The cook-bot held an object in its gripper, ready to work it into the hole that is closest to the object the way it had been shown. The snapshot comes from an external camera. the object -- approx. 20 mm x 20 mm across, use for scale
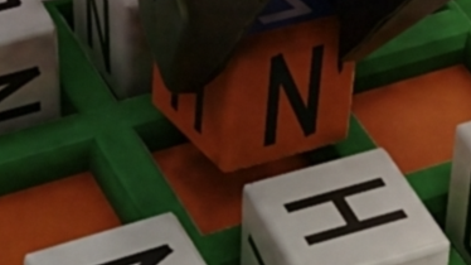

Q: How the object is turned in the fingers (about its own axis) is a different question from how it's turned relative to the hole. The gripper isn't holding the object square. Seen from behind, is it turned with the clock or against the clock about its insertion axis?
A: It's turned against the clock.
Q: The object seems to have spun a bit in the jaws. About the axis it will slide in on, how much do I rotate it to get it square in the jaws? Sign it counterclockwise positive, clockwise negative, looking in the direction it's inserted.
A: -13°
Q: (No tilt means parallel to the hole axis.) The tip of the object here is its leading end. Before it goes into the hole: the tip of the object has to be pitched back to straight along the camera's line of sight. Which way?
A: Away from the lens
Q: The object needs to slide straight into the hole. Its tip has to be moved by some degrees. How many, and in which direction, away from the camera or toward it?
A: 9 degrees, away from the camera.
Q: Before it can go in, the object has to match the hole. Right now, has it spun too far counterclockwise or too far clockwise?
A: counterclockwise
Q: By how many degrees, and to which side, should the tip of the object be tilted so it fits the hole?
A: 3° to the right
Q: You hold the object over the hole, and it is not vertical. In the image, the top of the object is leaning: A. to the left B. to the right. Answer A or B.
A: B
